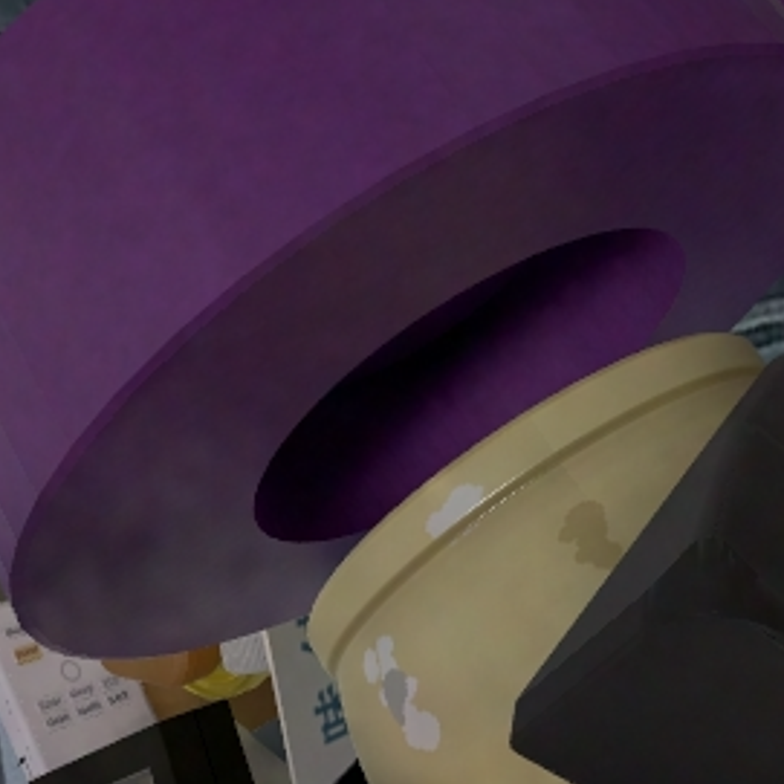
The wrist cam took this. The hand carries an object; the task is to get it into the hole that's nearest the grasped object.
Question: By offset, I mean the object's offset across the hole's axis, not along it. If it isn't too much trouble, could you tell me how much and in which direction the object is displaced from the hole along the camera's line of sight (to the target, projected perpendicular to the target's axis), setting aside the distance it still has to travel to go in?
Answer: 19.7 mm toward the camera
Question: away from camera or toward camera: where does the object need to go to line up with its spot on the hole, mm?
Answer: away from camera, 19.7 mm
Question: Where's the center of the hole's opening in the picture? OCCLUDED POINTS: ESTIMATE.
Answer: (482, 396)
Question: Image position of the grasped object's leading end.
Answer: (536, 493)
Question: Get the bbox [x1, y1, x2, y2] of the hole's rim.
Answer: [253, 228, 685, 542]
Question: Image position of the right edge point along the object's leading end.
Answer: (747, 348)
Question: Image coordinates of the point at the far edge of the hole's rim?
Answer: (519, 452)
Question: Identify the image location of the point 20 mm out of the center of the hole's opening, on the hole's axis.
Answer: (551, 499)
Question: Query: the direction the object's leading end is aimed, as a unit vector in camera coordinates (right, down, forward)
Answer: [-0.55, -0.77, 0.32]
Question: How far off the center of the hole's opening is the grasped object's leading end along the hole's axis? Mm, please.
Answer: 22.7 mm
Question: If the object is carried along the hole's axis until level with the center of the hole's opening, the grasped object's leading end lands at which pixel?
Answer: (449, 363)
